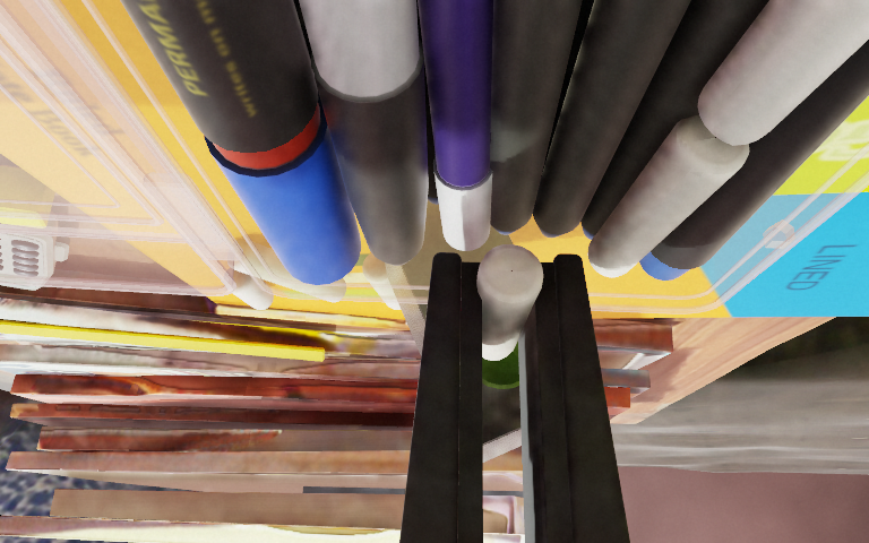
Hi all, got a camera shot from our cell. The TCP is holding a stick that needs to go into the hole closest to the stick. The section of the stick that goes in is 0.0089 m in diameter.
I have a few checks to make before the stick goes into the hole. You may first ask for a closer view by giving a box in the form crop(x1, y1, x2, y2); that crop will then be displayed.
crop(400, 310, 550, 460)
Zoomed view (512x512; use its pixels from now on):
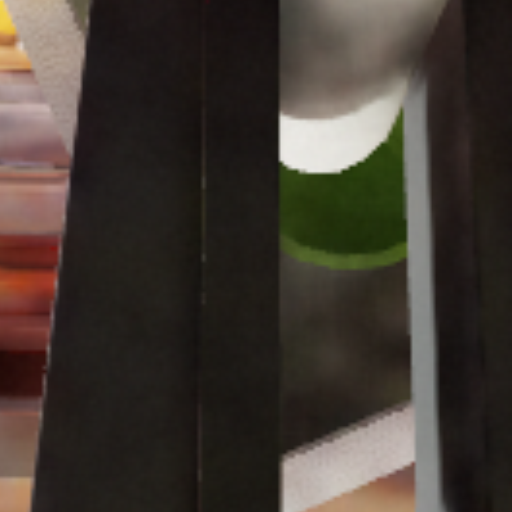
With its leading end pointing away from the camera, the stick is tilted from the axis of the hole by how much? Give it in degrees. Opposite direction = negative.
0.2
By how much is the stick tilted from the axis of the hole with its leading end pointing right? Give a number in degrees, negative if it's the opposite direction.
0.1
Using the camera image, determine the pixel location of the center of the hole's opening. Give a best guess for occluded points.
(347, 135)
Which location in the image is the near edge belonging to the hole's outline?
(310, 249)
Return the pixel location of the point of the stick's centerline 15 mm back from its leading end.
(339, 23)
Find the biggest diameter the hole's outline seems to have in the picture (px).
244 px
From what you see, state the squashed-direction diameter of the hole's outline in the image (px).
231 px
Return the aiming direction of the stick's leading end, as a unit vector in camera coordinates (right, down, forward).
[0.01, 0.35, 0.94]
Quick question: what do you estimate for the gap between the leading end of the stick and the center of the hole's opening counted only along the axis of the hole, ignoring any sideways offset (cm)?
0.53 cm
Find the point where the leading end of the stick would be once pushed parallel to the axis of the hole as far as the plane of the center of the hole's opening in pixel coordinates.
(310, 127)
